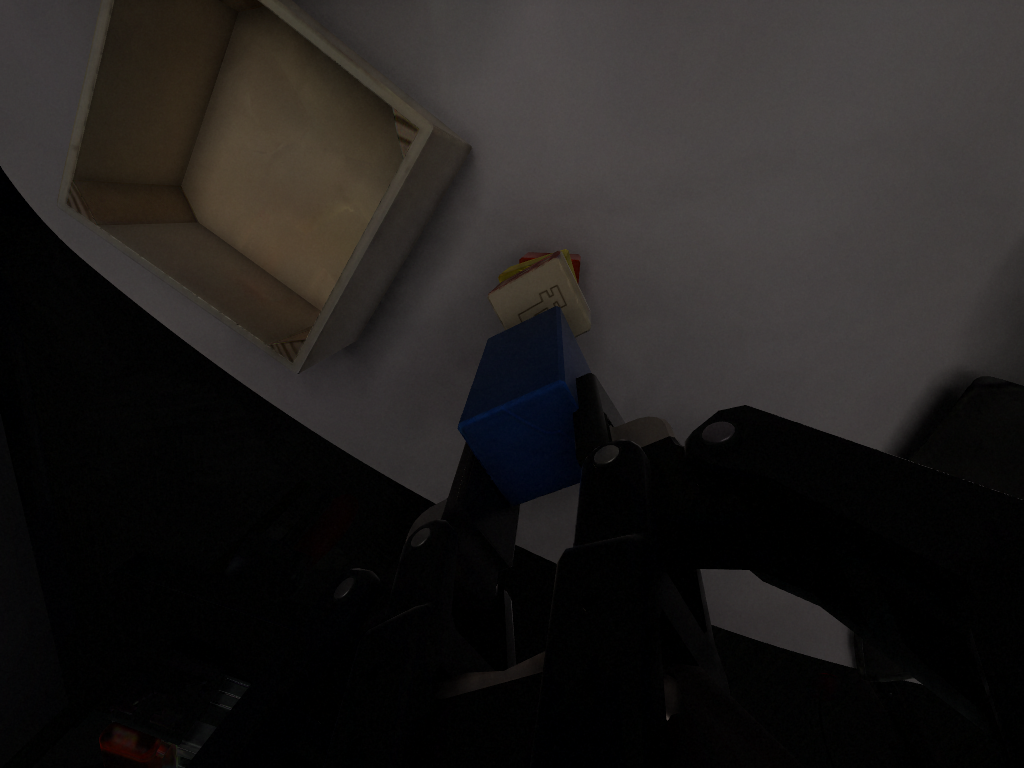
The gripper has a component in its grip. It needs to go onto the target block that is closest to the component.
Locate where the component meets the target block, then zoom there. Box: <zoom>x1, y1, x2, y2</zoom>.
<zoom>390, 200, 720, 530</zoom>
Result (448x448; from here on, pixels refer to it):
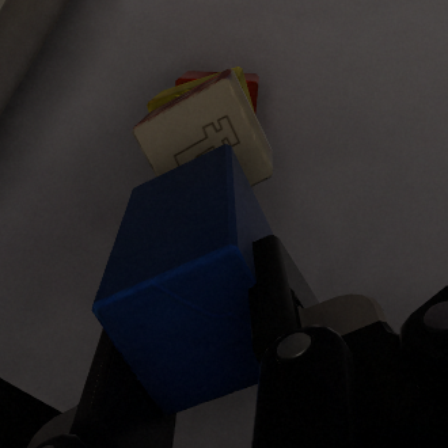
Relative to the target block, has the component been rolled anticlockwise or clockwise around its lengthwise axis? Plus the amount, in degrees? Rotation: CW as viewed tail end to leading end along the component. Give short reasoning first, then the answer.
Across its leading end, its midline runs from [154, 233] to [253, 189]
Matched to the target block, that would run from [155, 234] to [252, 188]
So it's rolled about 1° clockwise
=> Clockwise, 1 degree
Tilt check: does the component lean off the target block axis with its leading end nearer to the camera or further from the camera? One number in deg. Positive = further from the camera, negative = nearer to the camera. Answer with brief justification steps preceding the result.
Leading end at [202, 212]
50 mm back along its center line: [197, 315]
If it were straight, that would be at [178, 294]
The difference has a component of 14.5 px further from the camera
At about 4.6 px/mm, that's 14.5 / 4.6 = 3.2 mm
Its tail end leans asin(3.2 / 50) = 4° that way, so its leading end points nearer to the camera
=> -4
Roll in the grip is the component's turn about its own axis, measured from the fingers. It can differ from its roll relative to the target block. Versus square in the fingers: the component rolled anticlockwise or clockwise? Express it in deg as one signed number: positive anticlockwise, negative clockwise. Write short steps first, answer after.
Across its leading end, its midline runs from [154, 233] to [253, 189]
Square in the fingers, that would run from [156, 235] to [251, 186]
So it's rolled about 3° clockwise
=> -3
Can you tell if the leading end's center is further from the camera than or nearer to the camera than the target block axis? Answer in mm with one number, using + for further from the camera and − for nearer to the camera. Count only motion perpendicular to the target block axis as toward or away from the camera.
13.4
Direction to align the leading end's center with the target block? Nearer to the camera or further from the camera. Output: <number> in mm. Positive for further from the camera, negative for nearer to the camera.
-13.4
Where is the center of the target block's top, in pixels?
[202, 152]
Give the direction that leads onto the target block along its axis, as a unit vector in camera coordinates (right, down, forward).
[0.15, -0.37, 0.92]
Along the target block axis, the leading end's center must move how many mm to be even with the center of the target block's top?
Can't tell exactly when looking along the axis: roughly 0 to 14 mm. A side view would help.
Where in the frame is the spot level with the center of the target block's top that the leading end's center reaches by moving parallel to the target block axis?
[205, 204]
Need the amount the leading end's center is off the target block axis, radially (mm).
14.5 mm
